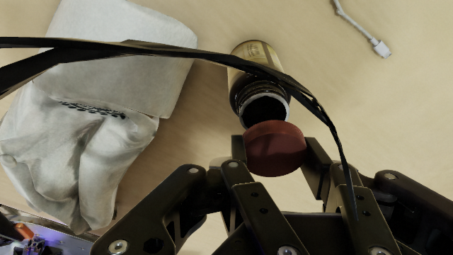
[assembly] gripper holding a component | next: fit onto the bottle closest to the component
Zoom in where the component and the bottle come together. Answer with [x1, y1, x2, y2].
[220, 70, 350, 200]
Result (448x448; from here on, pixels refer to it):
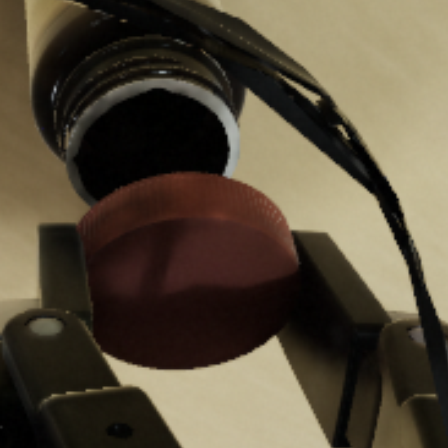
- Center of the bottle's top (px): x=152, y=156
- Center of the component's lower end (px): x=177, y=256
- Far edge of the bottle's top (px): x=168, y=222
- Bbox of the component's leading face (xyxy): [66, 171, 291, 328]
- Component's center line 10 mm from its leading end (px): x=184, y=297
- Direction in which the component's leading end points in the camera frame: [0.02, -0.67, 0.74]
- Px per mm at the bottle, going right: 5.1
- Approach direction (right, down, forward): [-0.02, -0.61, 0.79]
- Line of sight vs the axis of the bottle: 36°
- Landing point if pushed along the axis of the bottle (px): x=160, y=182
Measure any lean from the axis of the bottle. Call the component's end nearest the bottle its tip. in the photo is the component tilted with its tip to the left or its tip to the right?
right
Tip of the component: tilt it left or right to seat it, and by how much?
Left by 3°
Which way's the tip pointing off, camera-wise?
Toward the camera.
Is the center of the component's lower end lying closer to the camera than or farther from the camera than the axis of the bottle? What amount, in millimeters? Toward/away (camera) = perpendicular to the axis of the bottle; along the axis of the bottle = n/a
6.7 mm farther
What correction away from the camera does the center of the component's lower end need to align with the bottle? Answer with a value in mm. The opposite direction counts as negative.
-6.7
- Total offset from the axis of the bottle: 6.7 mm
